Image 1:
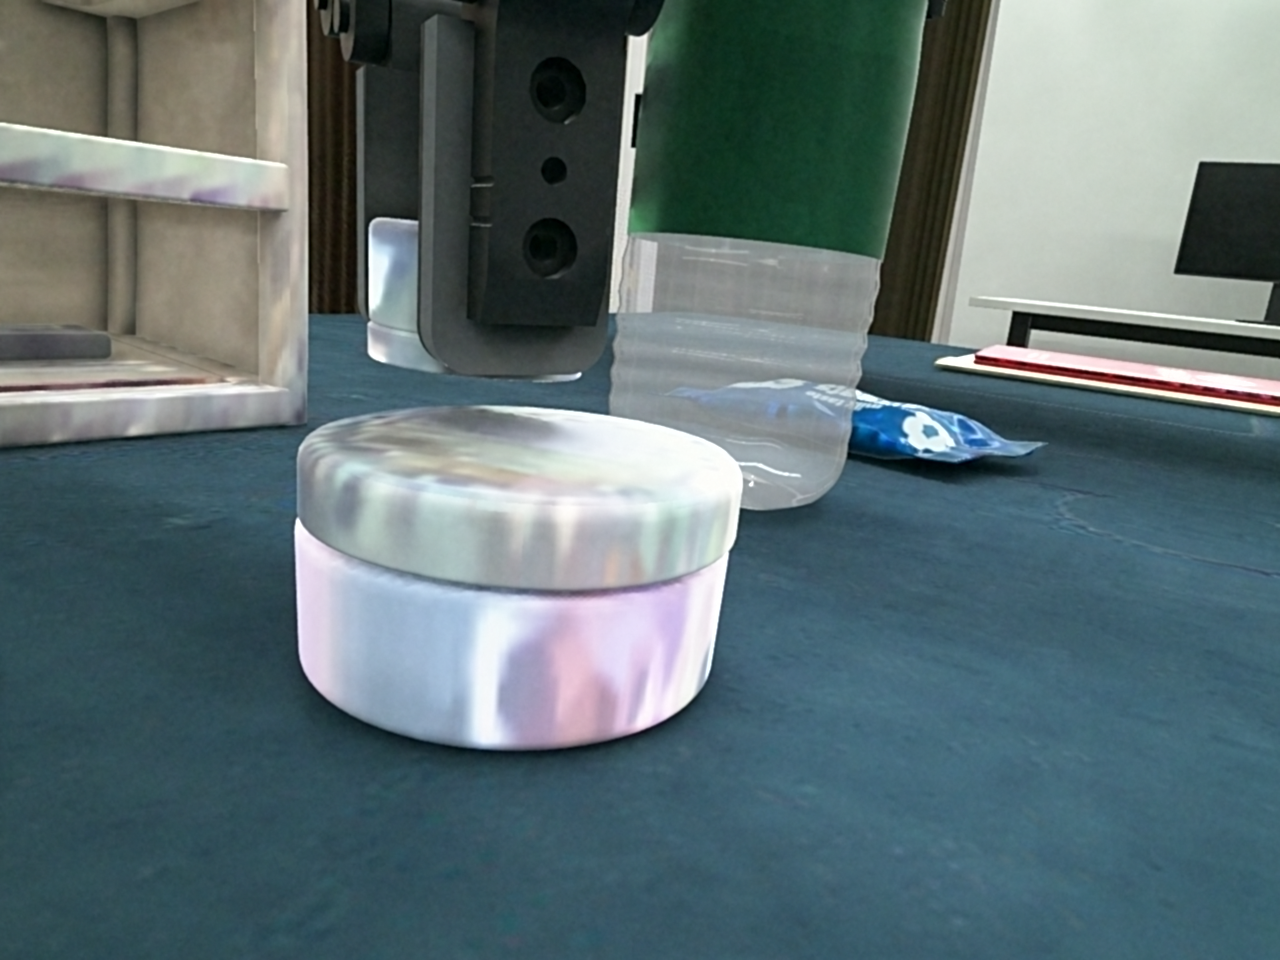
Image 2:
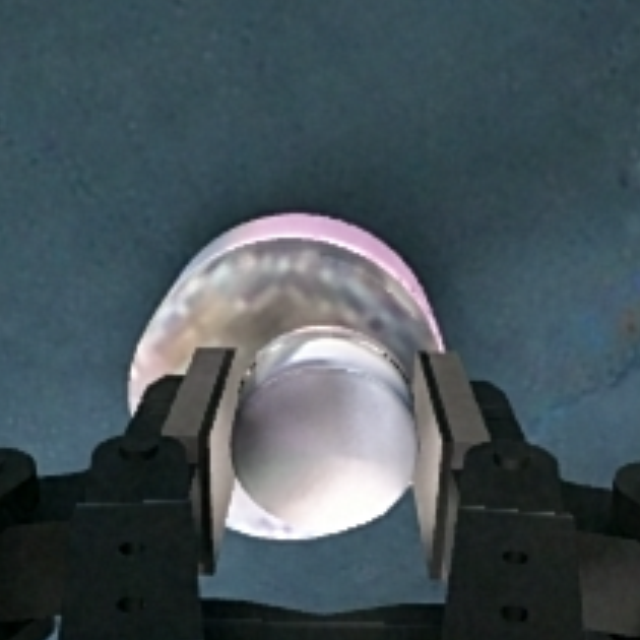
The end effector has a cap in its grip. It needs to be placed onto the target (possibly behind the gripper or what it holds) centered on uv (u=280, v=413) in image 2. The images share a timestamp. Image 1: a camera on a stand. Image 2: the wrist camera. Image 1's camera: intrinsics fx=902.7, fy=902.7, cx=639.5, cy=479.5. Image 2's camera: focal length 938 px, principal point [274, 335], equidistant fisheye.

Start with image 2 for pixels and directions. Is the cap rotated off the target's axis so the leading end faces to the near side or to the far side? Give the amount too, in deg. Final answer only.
0 degrees
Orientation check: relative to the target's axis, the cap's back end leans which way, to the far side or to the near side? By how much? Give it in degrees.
0 degrees
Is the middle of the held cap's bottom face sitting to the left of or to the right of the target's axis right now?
right
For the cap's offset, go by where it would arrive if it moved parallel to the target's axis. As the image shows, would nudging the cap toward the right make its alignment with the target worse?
Yes
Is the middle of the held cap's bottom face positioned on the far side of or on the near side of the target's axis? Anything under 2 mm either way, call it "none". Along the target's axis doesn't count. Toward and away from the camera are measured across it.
near side
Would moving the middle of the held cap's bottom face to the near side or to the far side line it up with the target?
far side
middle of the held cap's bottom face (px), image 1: [477, 368]
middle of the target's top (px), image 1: [536, 435]
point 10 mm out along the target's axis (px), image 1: [540, 363]
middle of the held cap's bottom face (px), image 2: [325, 402]
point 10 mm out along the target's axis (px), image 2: [276, 438]
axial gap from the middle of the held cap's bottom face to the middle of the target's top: 7.8 mm
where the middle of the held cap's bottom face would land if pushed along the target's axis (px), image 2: [326, 384]
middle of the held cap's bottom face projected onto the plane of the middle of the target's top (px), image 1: [474, 422]
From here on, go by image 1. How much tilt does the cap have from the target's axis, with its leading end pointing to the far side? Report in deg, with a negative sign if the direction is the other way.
0
